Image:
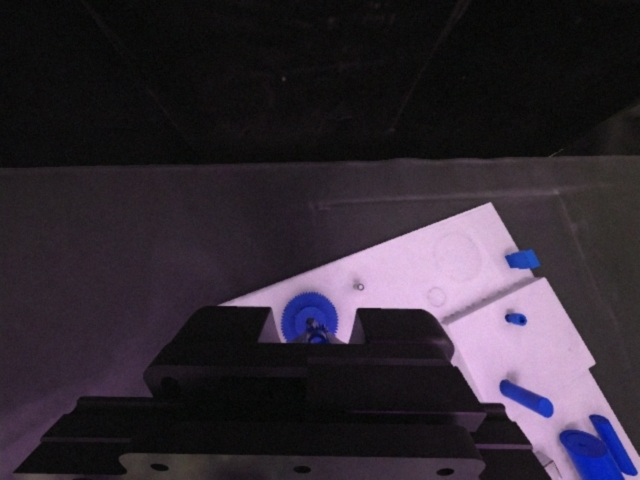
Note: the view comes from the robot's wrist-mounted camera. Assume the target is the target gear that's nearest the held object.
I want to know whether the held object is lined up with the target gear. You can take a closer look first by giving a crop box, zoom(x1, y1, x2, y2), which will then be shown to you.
zoom(260, 260, 360, 360)
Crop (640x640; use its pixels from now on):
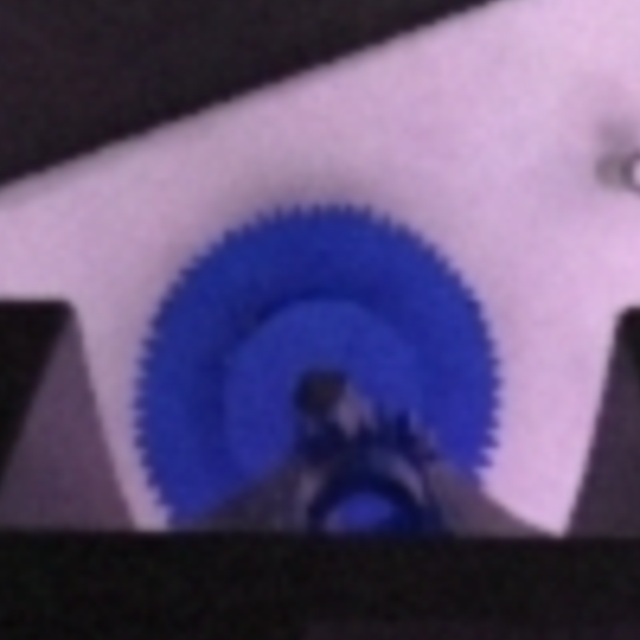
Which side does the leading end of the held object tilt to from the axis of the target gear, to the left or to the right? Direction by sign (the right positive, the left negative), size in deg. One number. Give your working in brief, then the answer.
Leading end at (364, 482)
10 mm back along its center line: (364, 509)
If it were straight, that would be at (371, 501)
The difference has a component of 6.4 px to the left
At about 8.07 px/mm, that's 6.4 / 8.07 = 0.8 mm
Its back end leans asin(0.8 / 10) = 5° that way, so its leading end points to the right
So: 5
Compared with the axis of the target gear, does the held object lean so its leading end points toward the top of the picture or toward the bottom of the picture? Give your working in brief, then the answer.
Leading end at (364, 482)
10 mm back along its center line: (364, 509)
If it were straight, that would be at (371, 501)
The difference has a component of 8.2 px toward the bottom of the picture
At about 8.82 px/mm, that's 8.2 / 8.82 = 0.9 mm
Its back end leans asin(0.9 / 10) = 5° that way, so its leading end points toward the top of the picture
So: up
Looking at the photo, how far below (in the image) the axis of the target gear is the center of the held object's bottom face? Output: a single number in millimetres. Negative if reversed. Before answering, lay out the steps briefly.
Leading end at (364, 482), target gear at (324, 405)
Gap along the axis ≈ 35.9 mm
Pushed straight on, it lands at (344, 430)
Its miss has a component of 25.9 px toward the bottom of the picture
Scale that way ≈ 6.77 px/mm
Offset = 25.9 / 6.77 = 3.8 mm
So: 3.8
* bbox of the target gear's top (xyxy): [218, 295, 427, 519]
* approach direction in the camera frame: [-0.10, 0.23, 0.97]
